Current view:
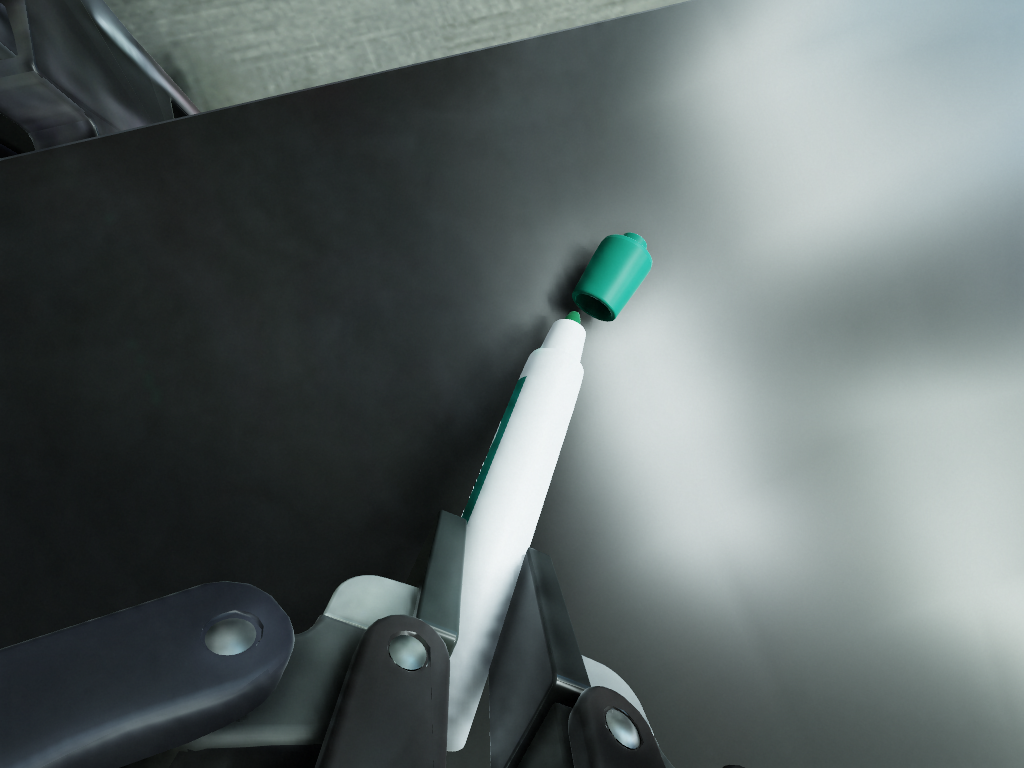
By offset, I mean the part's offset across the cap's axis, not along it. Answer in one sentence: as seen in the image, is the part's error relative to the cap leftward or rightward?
Its error is leftward.
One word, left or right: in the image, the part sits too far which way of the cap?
left
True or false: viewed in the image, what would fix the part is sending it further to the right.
True
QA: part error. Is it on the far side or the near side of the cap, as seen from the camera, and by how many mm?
Near side, 2.2 mm
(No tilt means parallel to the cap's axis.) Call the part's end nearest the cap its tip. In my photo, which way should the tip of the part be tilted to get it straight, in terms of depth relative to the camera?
Toward the camera
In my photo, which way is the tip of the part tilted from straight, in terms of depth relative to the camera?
Away from the camera
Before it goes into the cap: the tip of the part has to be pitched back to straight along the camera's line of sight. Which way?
Toward the lens
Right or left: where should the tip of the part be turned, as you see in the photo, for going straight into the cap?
right
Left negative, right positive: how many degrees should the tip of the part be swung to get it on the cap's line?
11.4°
